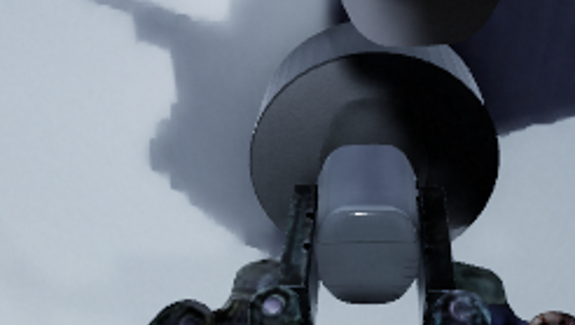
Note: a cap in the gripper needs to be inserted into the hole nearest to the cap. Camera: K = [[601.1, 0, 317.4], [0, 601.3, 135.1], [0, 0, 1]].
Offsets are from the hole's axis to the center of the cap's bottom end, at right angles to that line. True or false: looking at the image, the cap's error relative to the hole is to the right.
False
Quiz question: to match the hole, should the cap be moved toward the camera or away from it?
Toward it
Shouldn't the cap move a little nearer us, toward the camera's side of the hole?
Yes
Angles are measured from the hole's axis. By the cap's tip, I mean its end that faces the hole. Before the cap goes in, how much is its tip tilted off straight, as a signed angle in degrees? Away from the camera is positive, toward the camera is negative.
-17°
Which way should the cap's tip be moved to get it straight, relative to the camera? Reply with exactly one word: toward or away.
away
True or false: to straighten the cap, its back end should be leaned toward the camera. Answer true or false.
true
